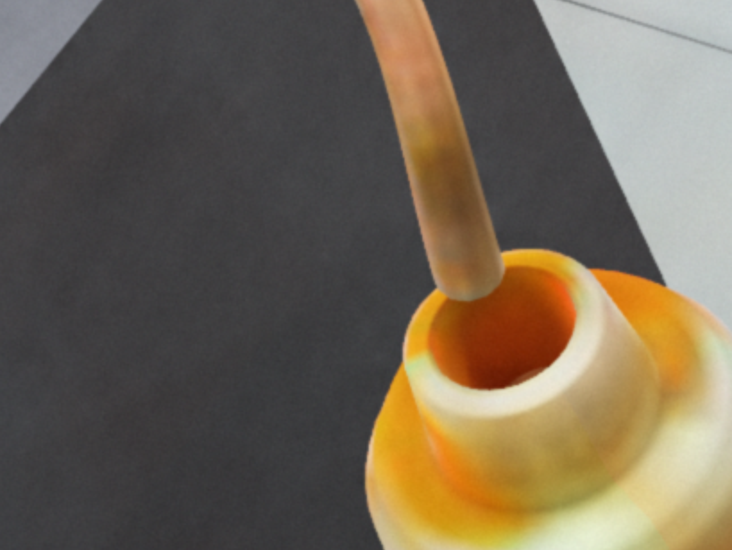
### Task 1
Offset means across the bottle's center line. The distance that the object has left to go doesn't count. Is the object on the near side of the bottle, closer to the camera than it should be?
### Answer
Yes
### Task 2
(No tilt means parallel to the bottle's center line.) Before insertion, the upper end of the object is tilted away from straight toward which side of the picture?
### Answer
Right
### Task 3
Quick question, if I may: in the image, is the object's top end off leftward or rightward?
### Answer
It is off 1.9° rightward.
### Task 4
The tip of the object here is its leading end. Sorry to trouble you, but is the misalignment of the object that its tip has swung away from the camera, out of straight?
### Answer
Yes
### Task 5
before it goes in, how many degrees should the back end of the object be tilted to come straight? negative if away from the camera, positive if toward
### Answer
-4.0°
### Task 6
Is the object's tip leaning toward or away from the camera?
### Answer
It's leaning away from the camera.
